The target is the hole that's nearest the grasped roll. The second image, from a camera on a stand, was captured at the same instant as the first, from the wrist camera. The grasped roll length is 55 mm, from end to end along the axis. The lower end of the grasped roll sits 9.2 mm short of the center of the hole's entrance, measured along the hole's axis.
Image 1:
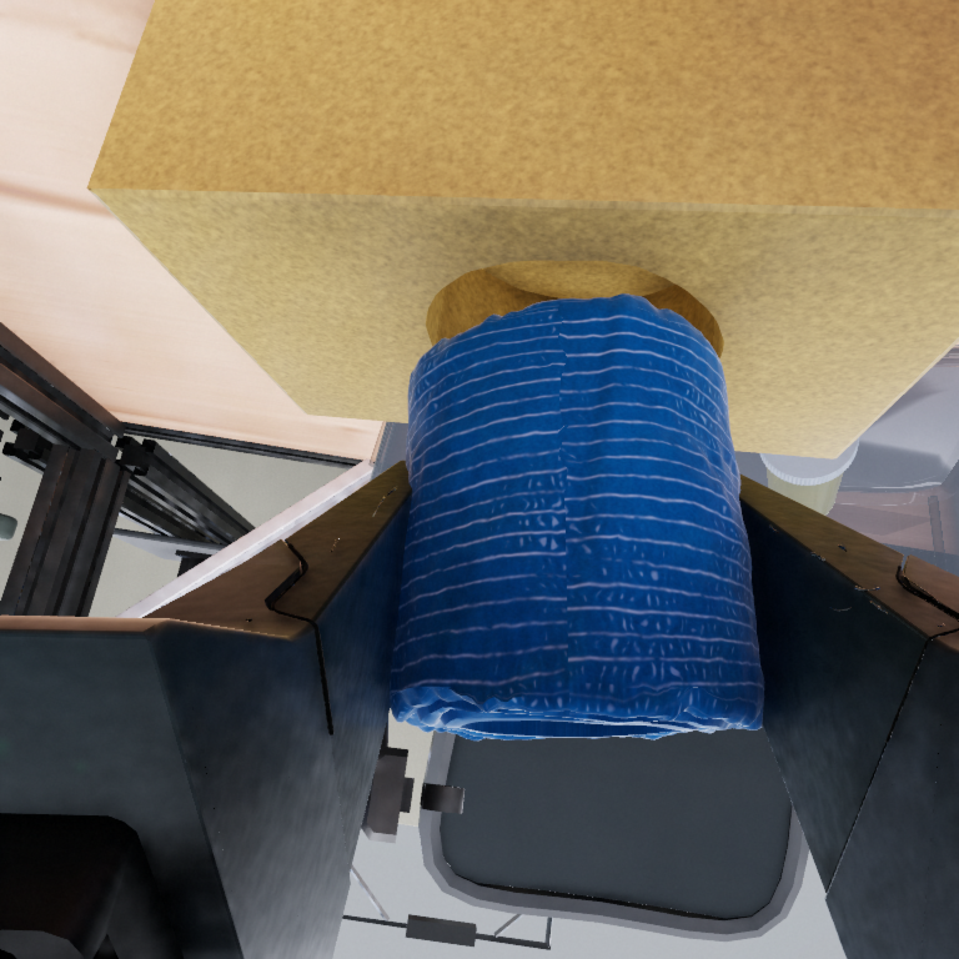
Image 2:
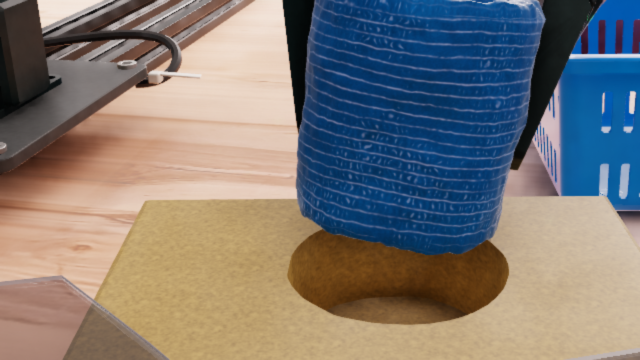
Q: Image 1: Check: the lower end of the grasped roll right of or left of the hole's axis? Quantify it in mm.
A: Left, 0.4 mm
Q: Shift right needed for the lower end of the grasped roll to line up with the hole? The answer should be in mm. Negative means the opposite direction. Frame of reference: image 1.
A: 0.4
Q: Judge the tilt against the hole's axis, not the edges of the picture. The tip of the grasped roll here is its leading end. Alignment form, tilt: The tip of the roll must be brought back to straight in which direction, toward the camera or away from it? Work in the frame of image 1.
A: The tip must be brought back 6° toward the camera.
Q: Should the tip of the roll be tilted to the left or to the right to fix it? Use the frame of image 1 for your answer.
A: The tip should be tilted to the right.
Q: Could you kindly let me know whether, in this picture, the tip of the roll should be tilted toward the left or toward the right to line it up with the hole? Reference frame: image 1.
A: The tip should be tilted toward the right.
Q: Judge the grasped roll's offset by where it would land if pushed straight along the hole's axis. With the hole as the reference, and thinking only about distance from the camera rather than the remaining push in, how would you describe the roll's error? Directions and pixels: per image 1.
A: Closer to the camera than the target
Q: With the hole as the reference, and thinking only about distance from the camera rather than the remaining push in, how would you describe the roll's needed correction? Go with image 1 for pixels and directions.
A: Further from the camera
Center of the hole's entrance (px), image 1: (567, 344)
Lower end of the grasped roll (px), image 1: (561, 377)
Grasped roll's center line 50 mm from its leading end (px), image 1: (568, 696)
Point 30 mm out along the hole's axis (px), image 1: (548, 509)
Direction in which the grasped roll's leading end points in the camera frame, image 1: [0.03, -0.92, 0.39]
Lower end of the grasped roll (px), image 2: (395, 216)
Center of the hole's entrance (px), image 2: (396, 263)
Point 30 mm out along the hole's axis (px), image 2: (397, 144)
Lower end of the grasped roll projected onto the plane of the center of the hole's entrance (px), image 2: (395, 250)
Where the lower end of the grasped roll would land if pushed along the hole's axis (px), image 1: (567, 327)
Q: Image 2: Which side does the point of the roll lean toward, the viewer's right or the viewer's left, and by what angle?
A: The viewer's left, 7°
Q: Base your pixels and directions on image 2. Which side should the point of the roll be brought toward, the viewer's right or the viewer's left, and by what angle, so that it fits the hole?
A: The viewer's right, 7°
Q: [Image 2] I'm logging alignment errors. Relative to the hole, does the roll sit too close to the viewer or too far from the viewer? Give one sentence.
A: It sits too far from the viewer.
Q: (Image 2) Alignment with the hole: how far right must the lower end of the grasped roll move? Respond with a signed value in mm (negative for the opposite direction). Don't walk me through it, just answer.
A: 0.3
